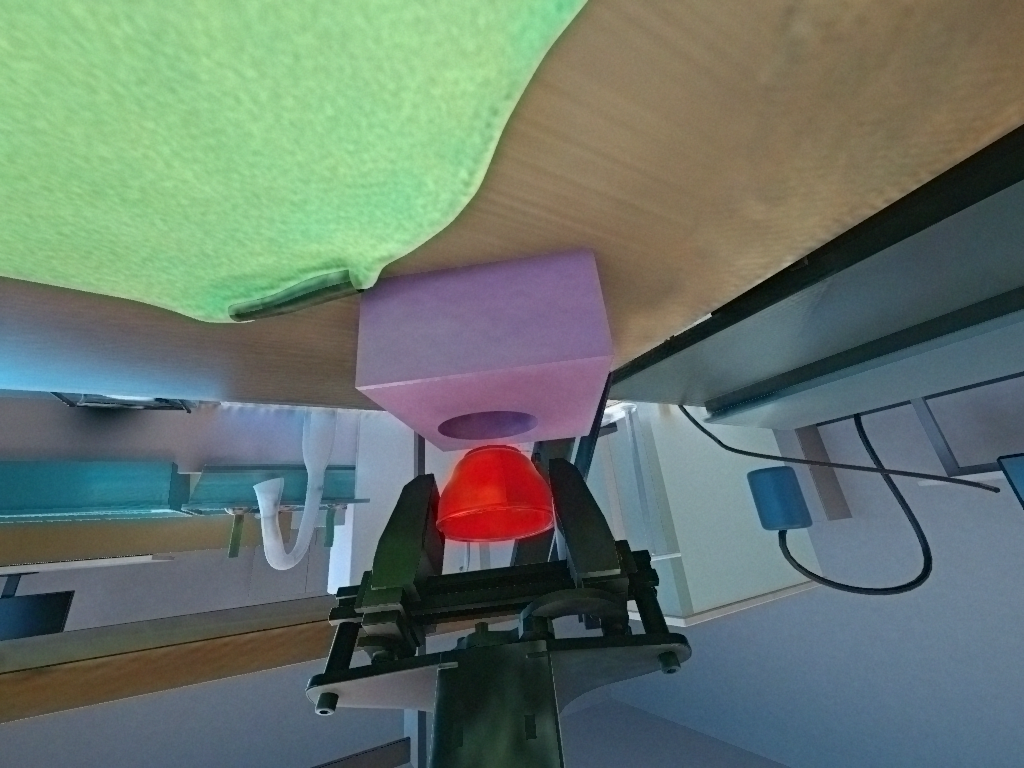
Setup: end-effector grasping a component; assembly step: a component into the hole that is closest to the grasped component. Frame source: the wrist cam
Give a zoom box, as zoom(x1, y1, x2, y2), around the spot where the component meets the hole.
zoom(400, 350, 580, 530)
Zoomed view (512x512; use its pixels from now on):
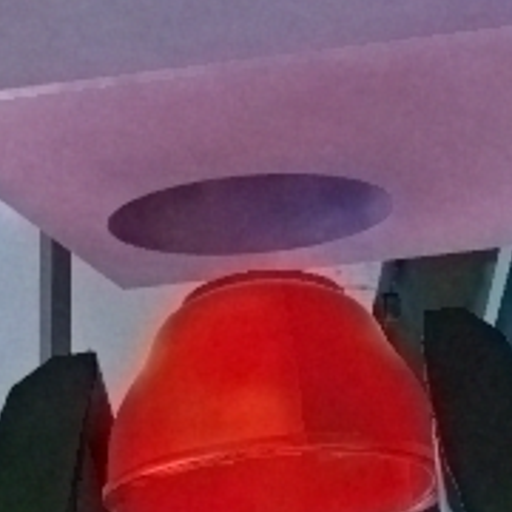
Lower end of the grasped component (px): [263, 306]
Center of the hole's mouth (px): [252, 219]
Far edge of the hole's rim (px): [255, 253]
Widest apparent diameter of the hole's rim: 289 px
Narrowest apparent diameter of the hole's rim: 79 px
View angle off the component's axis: 66°
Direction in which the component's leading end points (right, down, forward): [-0.09, -0.82, 0.57]
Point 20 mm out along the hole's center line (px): [261, 348]
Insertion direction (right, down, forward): [-0.09, -0.93, 0.37]
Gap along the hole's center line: 14.5 mm
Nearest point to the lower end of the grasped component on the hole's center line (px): [259, 311]
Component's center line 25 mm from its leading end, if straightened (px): [276, 483]
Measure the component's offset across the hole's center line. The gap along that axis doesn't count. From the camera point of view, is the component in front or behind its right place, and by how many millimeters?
In front, 3.4 mm
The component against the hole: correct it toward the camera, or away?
away
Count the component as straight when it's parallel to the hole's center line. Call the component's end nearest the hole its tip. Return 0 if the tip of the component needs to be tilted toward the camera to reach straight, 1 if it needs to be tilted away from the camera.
0
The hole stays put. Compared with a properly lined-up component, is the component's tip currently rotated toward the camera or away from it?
The tip is rotated 13° away from the camera.
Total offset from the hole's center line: 3.4 mm
